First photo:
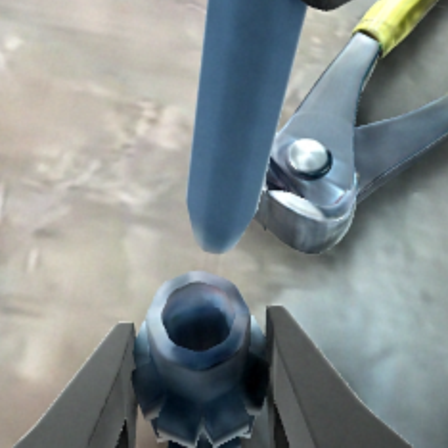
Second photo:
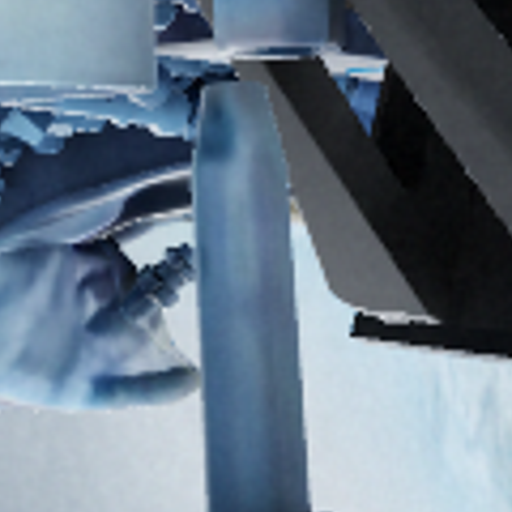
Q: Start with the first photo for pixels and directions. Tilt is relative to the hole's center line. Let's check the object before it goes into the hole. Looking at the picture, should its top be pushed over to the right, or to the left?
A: Left
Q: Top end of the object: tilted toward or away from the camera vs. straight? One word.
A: away
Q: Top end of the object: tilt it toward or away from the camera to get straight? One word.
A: toward
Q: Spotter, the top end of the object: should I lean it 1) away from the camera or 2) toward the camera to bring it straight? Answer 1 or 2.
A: 2
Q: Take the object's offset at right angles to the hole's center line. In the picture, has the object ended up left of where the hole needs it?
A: No
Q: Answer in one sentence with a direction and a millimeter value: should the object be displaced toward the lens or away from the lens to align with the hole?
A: It should be displaced 10.3 mm toward the lens.
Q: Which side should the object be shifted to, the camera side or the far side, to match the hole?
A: The camera side, 10.3 mm.
